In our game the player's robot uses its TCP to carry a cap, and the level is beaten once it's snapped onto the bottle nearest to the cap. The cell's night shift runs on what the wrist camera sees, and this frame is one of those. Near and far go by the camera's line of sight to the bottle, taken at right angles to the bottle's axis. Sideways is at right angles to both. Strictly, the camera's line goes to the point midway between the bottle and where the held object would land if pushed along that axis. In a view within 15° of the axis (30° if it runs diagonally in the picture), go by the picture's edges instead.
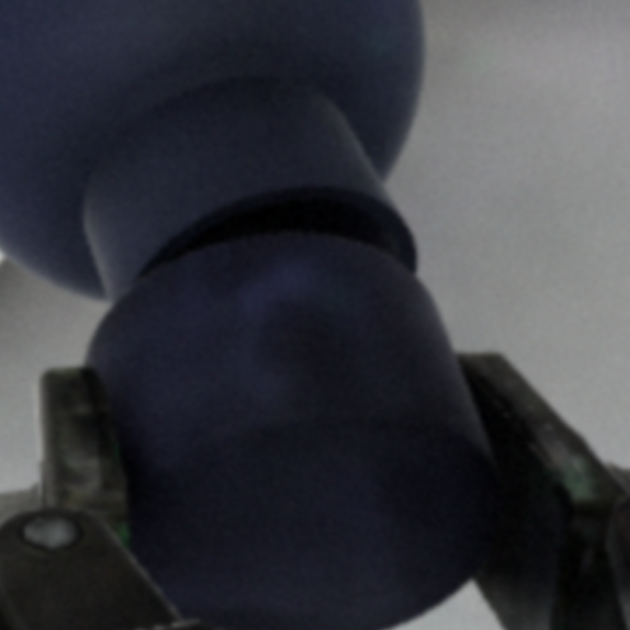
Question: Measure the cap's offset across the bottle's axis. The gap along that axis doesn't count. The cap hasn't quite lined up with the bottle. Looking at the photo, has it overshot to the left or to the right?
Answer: It has overshot to the left.
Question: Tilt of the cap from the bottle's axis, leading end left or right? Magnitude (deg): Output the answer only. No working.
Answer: right, 7°
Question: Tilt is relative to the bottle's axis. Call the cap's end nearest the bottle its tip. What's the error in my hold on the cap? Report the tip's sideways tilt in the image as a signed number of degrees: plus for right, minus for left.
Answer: 7°
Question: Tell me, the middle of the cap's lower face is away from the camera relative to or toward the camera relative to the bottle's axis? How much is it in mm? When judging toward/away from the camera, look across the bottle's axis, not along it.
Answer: away, 2.7 mm
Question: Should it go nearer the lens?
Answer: Yes
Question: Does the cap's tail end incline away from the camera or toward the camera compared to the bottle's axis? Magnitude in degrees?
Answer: toward, 4°
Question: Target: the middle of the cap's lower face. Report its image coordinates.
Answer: (258, 361)
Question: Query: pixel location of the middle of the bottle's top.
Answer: (268, 302)
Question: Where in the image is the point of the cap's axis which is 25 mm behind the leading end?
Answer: (297, 528)
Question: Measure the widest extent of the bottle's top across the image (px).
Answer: 309 px
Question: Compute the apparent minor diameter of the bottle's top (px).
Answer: 196 px
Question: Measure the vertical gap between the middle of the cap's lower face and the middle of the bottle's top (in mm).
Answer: 5.7 mm
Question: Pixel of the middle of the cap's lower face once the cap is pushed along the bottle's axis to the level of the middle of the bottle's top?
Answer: (244, 327)
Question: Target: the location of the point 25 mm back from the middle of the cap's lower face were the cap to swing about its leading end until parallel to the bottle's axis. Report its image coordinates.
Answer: (329, 528)
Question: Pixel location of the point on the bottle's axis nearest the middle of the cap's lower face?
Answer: (283, 335)
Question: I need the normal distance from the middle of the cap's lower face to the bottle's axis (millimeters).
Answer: 4.7 mm
